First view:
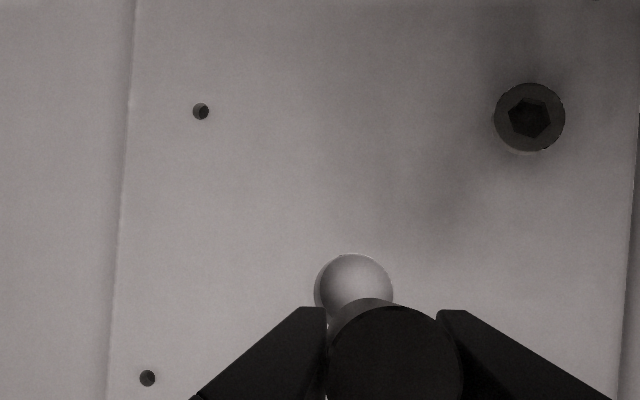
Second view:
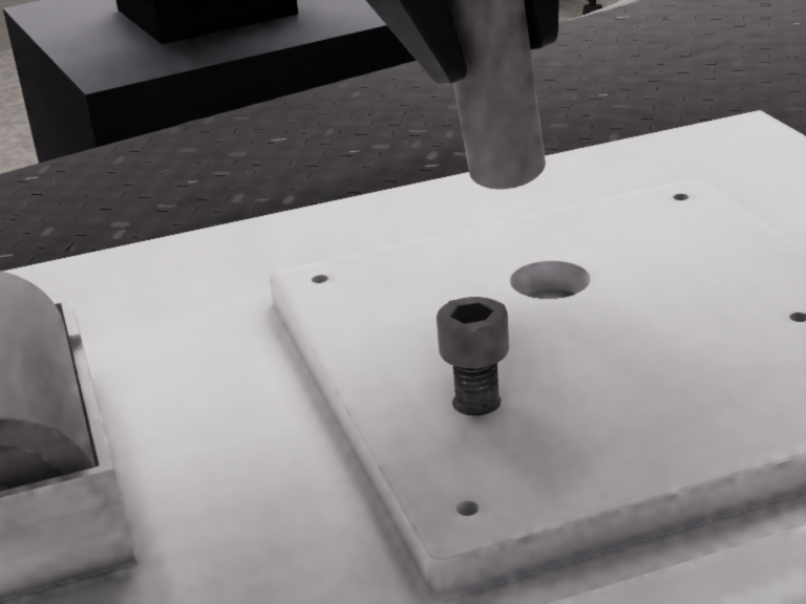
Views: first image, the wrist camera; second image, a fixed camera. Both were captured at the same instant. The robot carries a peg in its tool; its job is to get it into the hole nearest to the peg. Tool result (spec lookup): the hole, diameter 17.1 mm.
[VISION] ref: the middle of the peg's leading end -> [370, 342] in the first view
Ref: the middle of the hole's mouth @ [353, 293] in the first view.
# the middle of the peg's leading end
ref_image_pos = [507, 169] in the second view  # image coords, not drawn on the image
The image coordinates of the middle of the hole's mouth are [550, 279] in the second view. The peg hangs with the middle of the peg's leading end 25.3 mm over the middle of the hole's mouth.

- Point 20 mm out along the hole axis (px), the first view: [340, 305]
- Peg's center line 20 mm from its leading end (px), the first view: [377, 352]
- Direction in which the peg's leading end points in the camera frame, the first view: [0.01, 0.11, 0.99]
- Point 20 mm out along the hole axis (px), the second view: [547, 195]
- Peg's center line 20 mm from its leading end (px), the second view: [494, 85]
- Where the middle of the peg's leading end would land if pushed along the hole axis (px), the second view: [512, 275]
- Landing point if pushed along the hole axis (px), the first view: [381, 321]
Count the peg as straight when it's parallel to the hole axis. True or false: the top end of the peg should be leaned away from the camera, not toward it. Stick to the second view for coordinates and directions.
True
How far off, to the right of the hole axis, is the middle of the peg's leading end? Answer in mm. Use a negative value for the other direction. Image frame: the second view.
-8
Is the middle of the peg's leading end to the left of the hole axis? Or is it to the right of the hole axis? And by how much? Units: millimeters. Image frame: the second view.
8 mm left
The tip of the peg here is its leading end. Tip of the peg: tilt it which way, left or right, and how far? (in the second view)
5° to the left
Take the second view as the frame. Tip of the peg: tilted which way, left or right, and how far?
5° to the right
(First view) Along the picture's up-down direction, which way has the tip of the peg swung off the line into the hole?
Downward
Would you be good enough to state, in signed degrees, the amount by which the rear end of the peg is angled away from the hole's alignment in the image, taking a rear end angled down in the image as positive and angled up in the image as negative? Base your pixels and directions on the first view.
-6°
